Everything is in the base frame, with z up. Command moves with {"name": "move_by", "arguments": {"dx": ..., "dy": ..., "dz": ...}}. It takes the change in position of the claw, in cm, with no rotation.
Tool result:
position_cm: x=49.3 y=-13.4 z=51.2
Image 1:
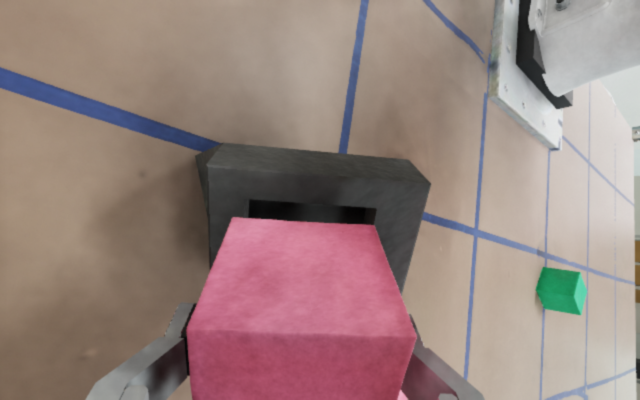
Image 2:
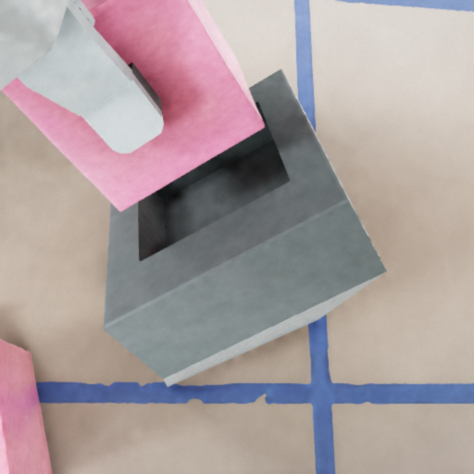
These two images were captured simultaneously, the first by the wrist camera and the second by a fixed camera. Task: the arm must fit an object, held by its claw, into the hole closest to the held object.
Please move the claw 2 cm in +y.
{"name": "move_by", "arguments": {"dx": 0.0, "dy": 2.0, "dz": 0.0}}
